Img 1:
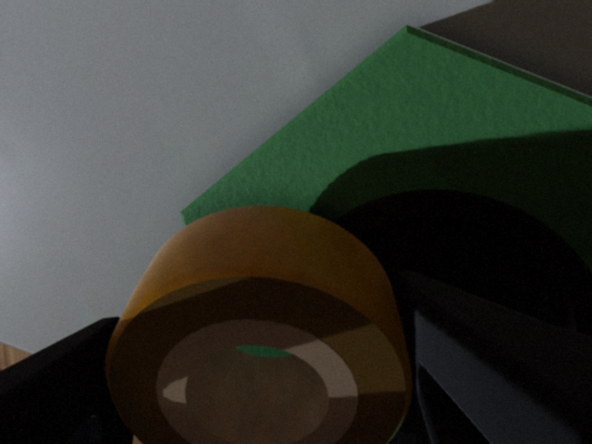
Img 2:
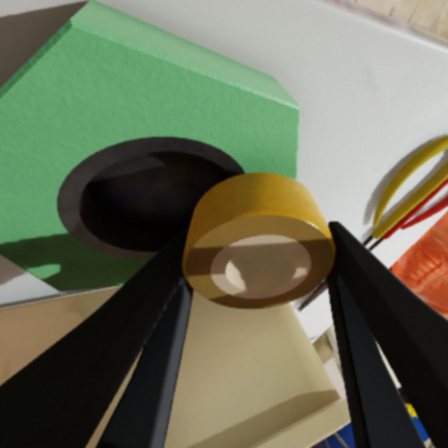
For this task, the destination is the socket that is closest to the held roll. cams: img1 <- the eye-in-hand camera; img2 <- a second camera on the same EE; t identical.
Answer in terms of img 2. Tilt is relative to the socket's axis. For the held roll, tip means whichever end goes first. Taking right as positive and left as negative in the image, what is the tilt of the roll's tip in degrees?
14°

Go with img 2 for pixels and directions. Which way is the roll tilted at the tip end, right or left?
Right

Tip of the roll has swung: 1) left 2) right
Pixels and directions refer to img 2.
2

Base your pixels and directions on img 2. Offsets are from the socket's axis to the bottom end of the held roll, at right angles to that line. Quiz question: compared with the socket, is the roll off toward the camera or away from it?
Away from it

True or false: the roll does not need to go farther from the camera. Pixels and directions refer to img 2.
True

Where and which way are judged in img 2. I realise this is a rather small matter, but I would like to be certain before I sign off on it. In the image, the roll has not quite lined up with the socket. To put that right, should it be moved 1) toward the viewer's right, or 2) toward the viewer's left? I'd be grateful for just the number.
2

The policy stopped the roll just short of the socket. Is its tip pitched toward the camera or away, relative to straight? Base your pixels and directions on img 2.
Its tip is pitched away from the camera.
